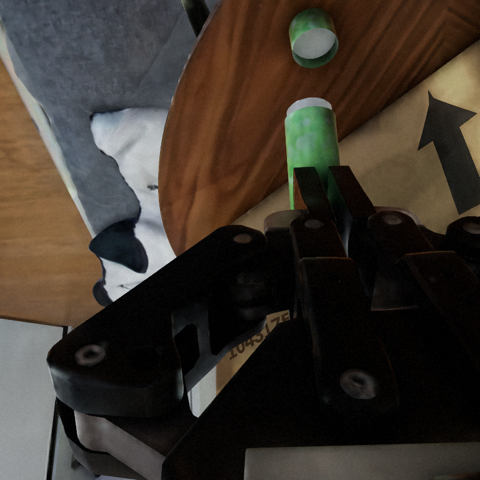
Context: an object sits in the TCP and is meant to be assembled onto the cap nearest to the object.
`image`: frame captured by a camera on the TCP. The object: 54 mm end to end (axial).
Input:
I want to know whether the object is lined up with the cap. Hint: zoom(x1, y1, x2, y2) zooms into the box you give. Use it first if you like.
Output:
zoom(140, 0, 400, 260)
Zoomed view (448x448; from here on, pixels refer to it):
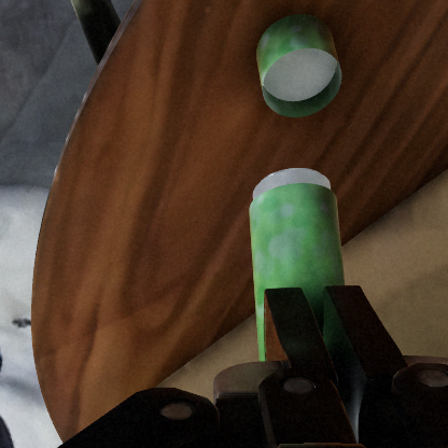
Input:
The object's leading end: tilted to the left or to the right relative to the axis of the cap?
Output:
right
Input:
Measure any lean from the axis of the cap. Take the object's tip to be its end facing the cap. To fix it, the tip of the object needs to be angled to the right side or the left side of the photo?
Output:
It needs to be angled to the left side.
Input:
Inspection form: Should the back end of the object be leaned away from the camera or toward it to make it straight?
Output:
The back end should be leaned 16.0° toward the camera.
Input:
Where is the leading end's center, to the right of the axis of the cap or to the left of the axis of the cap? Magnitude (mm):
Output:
left, 6.7 mm
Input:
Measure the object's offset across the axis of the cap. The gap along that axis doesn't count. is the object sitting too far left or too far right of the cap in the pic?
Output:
too far left
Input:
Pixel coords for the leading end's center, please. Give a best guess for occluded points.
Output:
(290, 186)
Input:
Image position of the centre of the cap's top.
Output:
(299, 71)
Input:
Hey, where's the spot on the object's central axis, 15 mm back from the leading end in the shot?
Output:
(296, 251)
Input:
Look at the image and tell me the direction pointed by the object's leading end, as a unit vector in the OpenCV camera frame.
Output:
[-0.05, -0.96, 0.27]
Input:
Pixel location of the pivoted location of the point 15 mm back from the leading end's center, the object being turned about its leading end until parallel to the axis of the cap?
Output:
(300, 238)
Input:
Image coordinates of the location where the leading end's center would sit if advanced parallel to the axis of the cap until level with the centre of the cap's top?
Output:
(270, 77)
